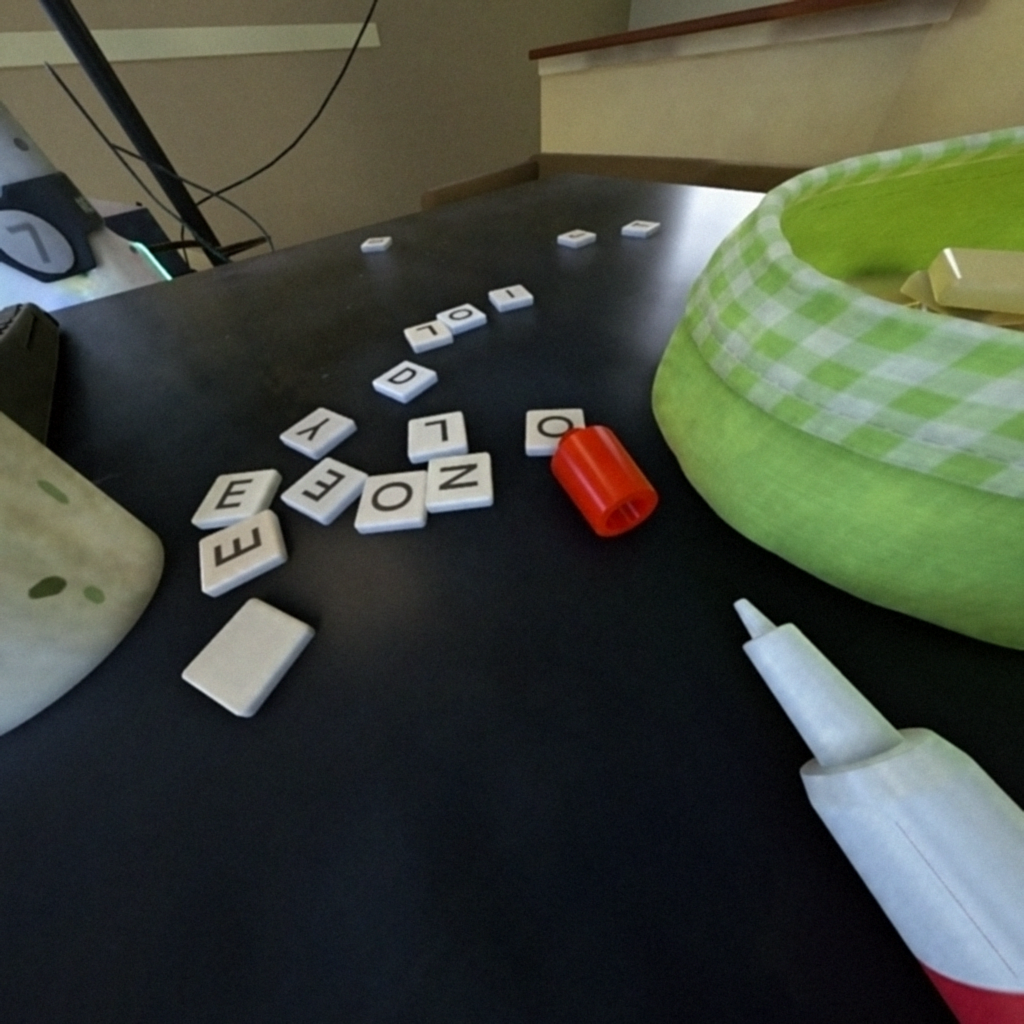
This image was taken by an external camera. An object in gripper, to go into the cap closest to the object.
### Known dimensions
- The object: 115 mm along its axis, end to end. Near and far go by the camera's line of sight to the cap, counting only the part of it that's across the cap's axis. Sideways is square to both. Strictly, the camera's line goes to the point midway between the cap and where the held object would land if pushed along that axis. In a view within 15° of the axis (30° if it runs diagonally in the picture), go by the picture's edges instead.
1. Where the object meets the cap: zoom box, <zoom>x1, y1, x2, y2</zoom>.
<zoom>410, 370, 920, 880</zoom>
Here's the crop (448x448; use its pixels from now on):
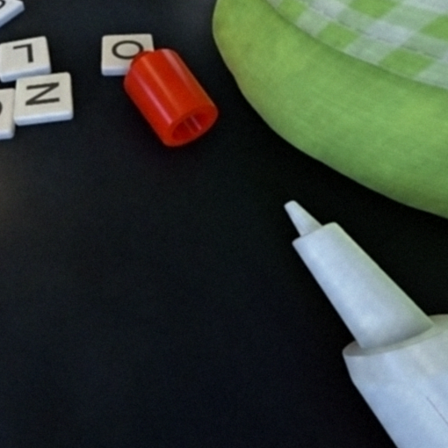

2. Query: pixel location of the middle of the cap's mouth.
(190, 127)

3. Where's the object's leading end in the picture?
(288, 202)

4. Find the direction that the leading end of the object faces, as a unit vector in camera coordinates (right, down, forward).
[-0.32, -0.73, 0.60]

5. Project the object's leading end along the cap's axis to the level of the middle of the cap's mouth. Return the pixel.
(209, 107)

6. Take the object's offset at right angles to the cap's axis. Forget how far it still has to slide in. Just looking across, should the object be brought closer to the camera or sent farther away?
farther away

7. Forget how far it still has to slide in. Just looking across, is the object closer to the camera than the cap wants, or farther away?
closer
